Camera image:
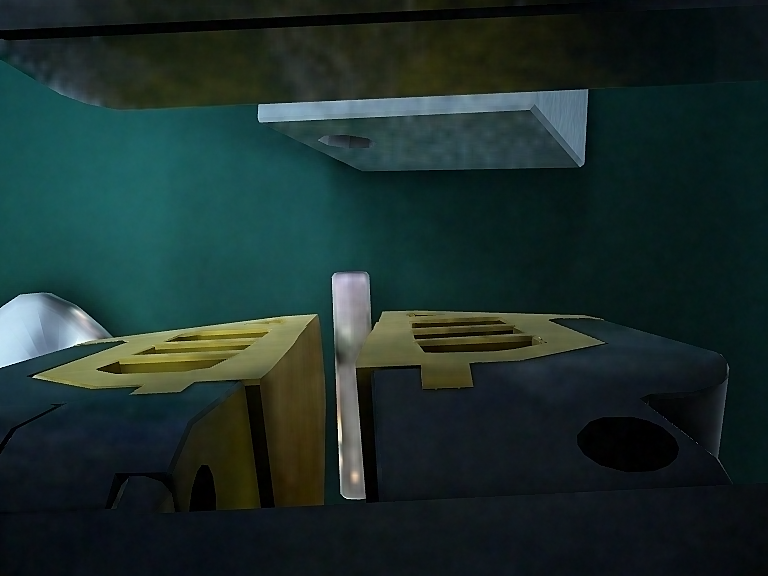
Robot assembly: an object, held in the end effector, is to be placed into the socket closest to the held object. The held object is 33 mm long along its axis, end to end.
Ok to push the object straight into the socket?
Not yet. Tilt the object's rear end 6 degrees to the left, pivoting on its leading end. Move the object 1.7 mm to the left and 1.7 mm toward the viewer. Then guide it straight in.
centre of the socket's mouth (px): (347, 141)
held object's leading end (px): (350, 272)
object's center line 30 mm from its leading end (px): (358, 475)
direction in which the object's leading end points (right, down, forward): [-0.04, -1.00, 0.06]
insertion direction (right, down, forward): [0.06, -1.00, 0.05]
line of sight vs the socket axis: 77 degrees
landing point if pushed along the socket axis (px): (358, 145)
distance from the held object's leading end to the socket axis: 2.5 mm
